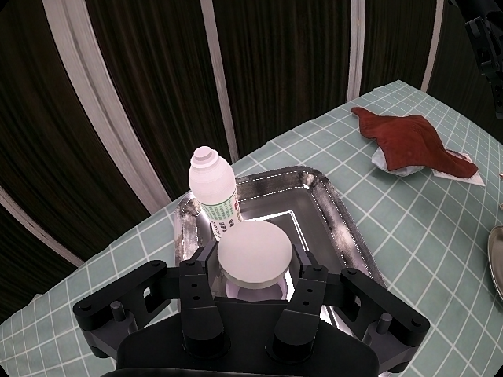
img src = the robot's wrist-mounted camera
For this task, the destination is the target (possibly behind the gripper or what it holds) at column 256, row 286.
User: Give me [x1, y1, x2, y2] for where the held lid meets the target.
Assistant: [160, 190, 310, 340]
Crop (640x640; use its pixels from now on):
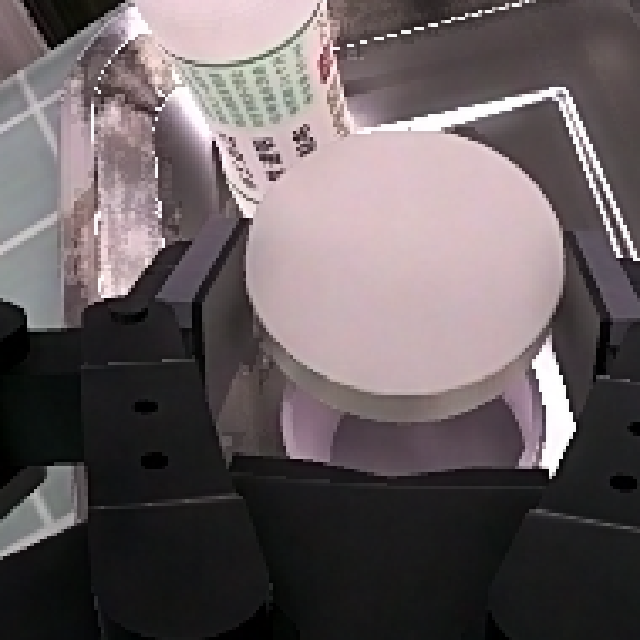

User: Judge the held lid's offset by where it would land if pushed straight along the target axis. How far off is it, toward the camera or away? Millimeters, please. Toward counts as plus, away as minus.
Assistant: -20 mm

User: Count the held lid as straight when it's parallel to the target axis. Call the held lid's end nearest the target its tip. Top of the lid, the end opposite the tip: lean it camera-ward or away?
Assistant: Camera-ward

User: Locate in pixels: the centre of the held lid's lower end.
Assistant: [404, 283]

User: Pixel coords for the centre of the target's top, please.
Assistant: [410, 409]

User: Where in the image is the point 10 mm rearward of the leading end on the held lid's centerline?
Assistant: [404, 253]

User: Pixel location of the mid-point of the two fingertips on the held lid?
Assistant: [404, 286]

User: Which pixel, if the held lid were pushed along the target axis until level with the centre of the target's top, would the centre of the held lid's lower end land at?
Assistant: [409, 302]
